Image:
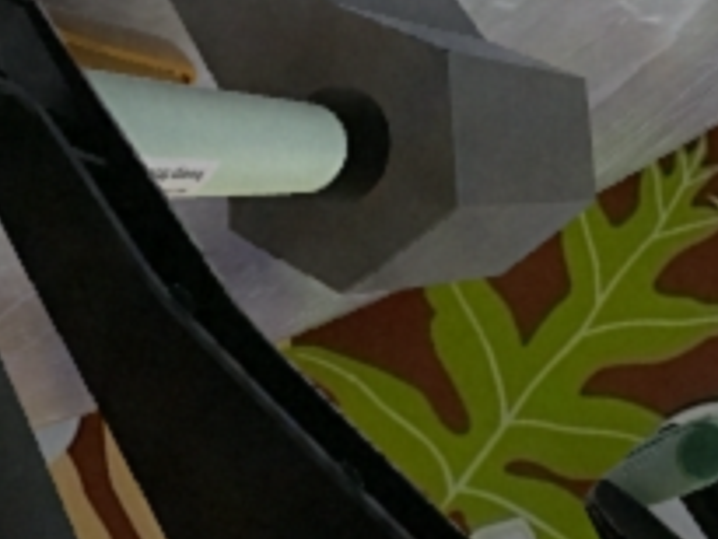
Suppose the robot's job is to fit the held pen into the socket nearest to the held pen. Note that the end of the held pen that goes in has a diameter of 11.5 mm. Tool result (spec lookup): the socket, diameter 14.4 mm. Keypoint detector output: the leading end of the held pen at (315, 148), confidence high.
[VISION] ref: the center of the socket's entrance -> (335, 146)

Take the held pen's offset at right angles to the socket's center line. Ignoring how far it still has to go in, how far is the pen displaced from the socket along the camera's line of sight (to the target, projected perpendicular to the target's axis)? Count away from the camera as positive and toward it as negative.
-2 mm
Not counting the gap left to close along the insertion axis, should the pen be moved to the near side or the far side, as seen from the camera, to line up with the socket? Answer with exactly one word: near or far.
far
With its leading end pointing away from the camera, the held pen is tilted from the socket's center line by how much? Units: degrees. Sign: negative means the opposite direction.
-3
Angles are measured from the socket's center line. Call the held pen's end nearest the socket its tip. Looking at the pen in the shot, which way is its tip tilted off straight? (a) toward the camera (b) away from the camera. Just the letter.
a
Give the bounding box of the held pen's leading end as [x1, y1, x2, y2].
[280, 105, 352, 190]
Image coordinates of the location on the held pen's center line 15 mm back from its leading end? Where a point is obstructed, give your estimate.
(234, 144)
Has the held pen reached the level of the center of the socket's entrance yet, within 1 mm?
No
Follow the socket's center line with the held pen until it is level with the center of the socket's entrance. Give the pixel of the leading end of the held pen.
(350, 150)
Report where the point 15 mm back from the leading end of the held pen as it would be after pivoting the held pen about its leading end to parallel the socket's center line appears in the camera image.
(241, 142)
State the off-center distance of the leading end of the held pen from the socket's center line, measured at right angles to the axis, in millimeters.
2
